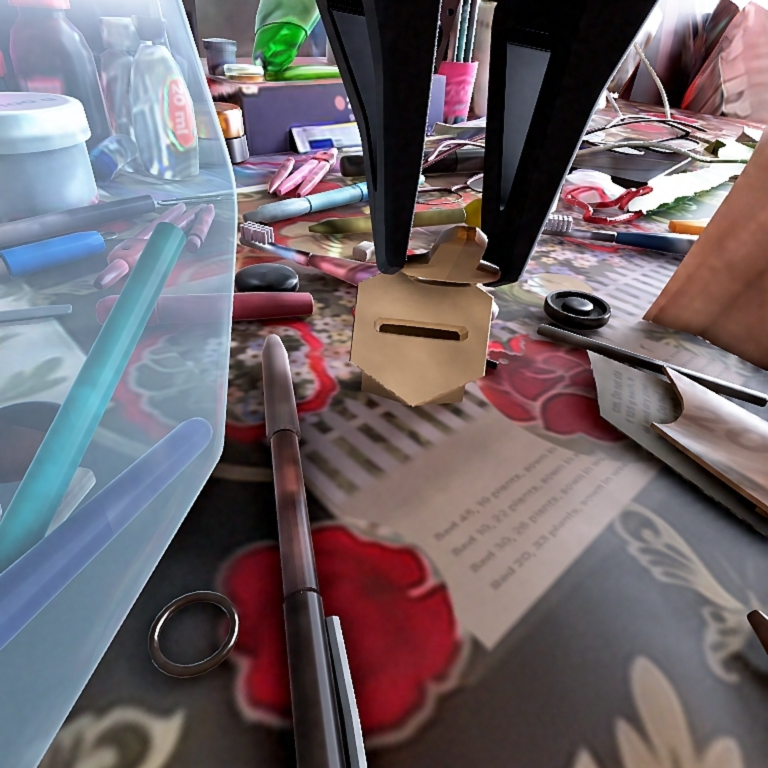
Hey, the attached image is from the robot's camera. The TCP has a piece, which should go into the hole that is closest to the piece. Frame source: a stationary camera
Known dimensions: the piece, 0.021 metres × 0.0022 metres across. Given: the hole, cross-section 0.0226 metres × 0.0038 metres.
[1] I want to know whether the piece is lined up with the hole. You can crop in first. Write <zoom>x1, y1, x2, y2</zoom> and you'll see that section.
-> <zoom>320, 120, 580, 380</zoom>
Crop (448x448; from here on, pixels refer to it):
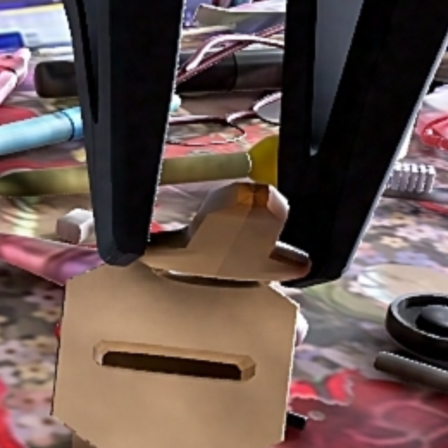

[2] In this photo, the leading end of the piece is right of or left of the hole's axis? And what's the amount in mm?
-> 4.7 mm right

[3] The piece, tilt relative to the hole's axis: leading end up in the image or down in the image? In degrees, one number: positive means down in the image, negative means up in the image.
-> -1

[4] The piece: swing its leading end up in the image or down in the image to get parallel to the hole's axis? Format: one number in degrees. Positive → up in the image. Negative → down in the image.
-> -1

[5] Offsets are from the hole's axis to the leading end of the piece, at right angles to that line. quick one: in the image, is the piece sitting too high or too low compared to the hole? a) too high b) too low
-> a

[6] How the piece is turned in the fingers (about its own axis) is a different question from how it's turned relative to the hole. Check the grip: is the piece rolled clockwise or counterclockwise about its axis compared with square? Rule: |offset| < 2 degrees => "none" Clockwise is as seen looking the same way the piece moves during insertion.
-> none

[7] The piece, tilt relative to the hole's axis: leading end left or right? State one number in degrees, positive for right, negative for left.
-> 0

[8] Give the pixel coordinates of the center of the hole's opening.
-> [173, 360]

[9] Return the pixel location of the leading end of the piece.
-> [208, 281]

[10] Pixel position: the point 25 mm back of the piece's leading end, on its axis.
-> [222, 253]

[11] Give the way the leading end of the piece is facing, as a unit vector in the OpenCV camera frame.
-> [0.04, -0.07, 1.00]

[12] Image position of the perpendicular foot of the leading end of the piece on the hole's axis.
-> [174, 360]

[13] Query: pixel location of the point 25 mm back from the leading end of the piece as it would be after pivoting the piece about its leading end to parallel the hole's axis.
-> [221, 248]
